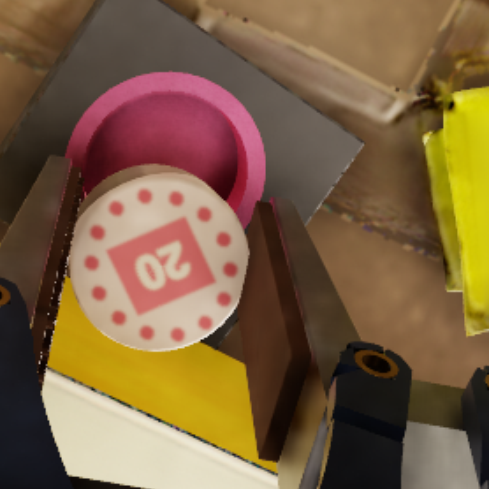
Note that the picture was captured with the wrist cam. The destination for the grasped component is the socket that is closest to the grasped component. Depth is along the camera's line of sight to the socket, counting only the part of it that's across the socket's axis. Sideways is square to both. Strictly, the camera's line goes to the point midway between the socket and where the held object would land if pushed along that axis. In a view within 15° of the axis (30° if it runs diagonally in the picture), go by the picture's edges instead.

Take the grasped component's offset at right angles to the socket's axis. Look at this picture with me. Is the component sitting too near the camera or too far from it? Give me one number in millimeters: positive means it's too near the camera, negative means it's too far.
-10.1 mm
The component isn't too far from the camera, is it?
Yes, it is.
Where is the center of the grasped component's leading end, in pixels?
(151,245)
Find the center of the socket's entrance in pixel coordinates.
(165,173)
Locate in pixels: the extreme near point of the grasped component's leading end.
(114,173)
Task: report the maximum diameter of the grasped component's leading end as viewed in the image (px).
166 px
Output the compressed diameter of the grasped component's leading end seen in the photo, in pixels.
159 px
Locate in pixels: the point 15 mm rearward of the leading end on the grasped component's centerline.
(160,265)
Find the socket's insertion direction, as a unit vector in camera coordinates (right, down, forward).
[-0.12, -0.22, 0.97]
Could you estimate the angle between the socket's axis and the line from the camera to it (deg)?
15.8°
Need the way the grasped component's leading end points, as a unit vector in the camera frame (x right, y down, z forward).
[-0.11, -0.16, 0.98]
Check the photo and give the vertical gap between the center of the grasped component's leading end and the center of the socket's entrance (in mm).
9.1 mm
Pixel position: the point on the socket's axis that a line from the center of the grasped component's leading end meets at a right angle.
(172,183)
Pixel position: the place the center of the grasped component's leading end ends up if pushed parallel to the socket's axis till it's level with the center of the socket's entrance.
(146,232)
